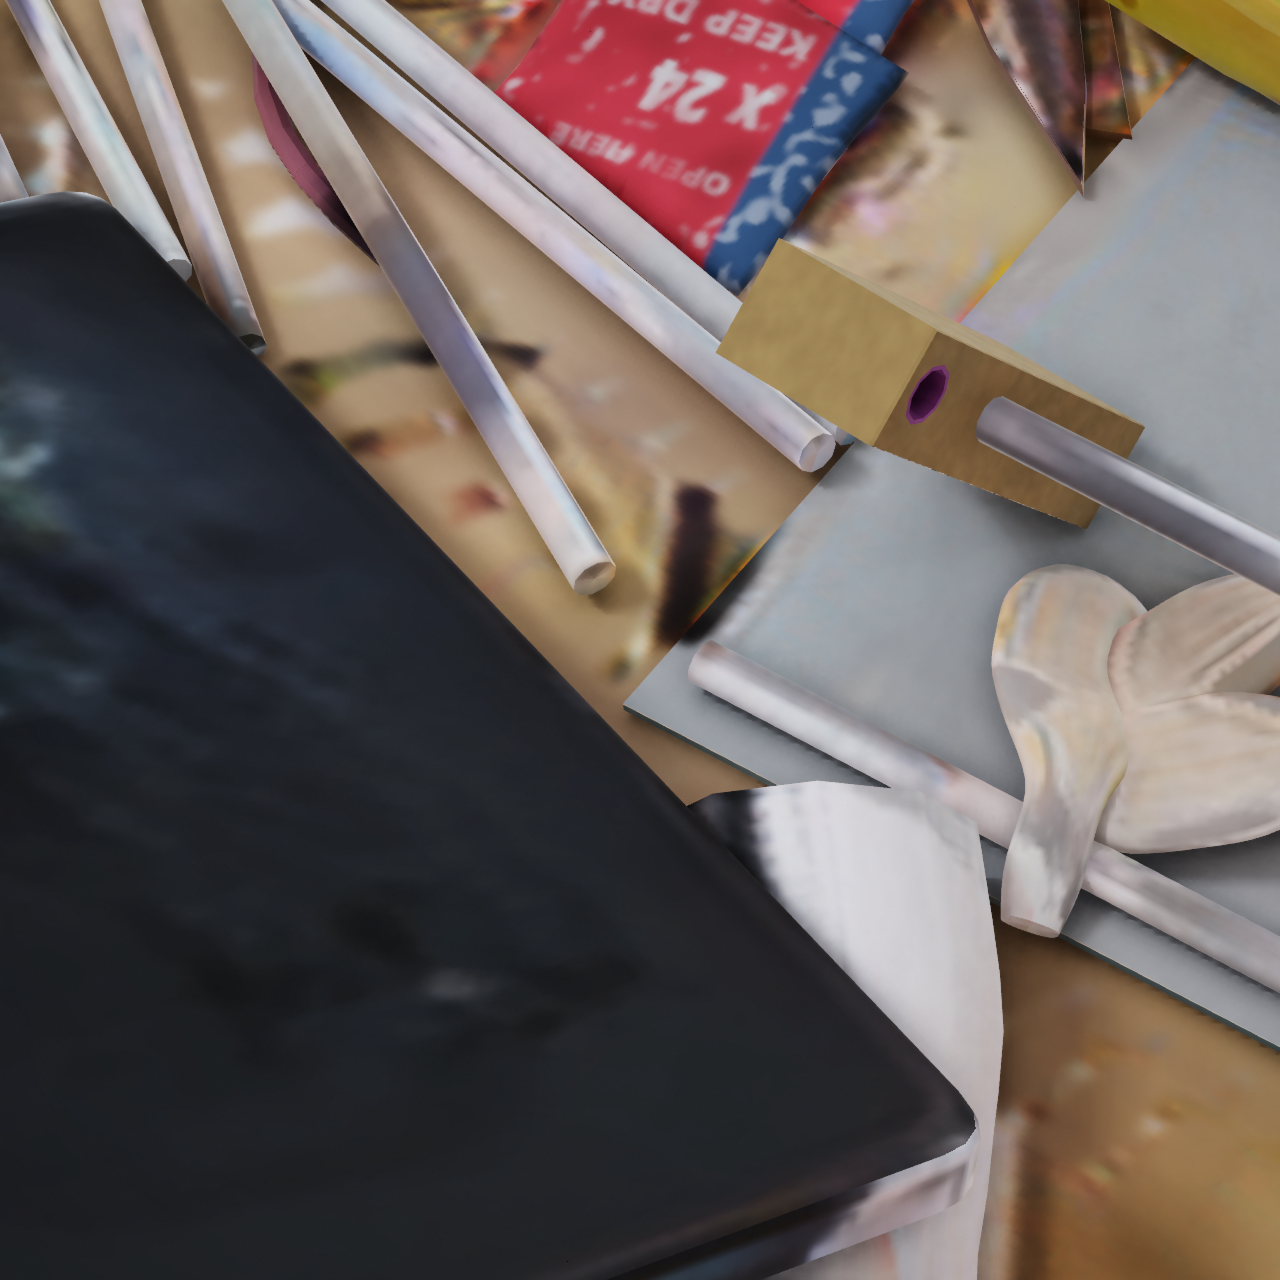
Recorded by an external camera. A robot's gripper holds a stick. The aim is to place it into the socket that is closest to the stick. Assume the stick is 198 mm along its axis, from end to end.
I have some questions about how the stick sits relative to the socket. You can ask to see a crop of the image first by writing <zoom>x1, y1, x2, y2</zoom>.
<zoom>840, 240, 1220, 620</zoom>
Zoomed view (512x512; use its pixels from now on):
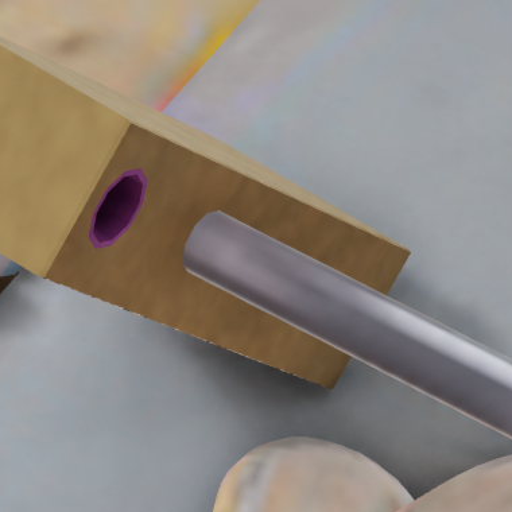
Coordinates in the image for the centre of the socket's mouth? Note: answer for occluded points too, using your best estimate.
[118, 208]
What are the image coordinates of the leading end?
[202, 240]
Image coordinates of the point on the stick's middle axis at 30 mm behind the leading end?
[439, 361]
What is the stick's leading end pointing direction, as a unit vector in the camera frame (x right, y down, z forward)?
[-0.75, -0.43, 0.50]
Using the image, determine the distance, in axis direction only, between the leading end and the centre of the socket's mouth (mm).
11.0 mm
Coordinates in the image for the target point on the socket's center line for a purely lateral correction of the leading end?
[200, 257]
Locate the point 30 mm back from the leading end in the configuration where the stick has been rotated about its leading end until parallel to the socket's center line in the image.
[436, 378]
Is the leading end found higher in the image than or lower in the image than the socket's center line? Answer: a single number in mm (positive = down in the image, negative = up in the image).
-1.6
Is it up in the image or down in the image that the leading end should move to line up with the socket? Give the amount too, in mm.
Down, 1.6 mm
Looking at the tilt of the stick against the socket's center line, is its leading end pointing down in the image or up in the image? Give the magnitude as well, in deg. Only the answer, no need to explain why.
Down, 3°
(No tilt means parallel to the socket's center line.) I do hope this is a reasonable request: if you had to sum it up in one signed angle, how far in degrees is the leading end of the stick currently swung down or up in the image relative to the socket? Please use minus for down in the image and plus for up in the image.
-3°
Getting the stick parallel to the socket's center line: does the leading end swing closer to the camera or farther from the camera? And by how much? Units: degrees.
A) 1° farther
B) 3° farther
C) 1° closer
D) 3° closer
D
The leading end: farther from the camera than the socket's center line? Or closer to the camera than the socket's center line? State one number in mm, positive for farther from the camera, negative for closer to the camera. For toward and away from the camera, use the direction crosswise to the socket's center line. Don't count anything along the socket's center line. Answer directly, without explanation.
-1.7
